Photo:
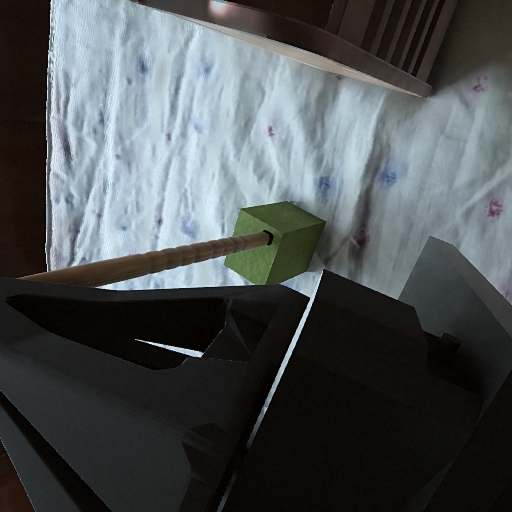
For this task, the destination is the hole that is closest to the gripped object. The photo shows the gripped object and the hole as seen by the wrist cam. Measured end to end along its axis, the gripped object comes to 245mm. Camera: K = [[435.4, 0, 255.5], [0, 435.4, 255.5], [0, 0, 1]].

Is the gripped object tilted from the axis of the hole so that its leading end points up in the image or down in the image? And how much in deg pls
down, 1°

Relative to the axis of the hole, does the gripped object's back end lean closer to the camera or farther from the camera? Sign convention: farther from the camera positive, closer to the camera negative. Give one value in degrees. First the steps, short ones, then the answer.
If it were straight, the gripped object would be seen about 35° from end-on
It's seen about 27° from end-on
Its back end leans 35 - 27 = 8° closer to the camera, so its leading end points farther from the camera
Final answer: -8

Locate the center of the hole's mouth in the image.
(267, 237)

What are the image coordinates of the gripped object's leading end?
(263, 238)

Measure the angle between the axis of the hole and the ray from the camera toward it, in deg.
35°

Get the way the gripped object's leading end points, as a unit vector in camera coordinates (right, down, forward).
[0.46, -0.13, 0.88]

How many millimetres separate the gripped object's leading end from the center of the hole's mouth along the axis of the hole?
3.4 mm

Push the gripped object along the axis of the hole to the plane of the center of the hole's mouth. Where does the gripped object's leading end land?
(266, 237)
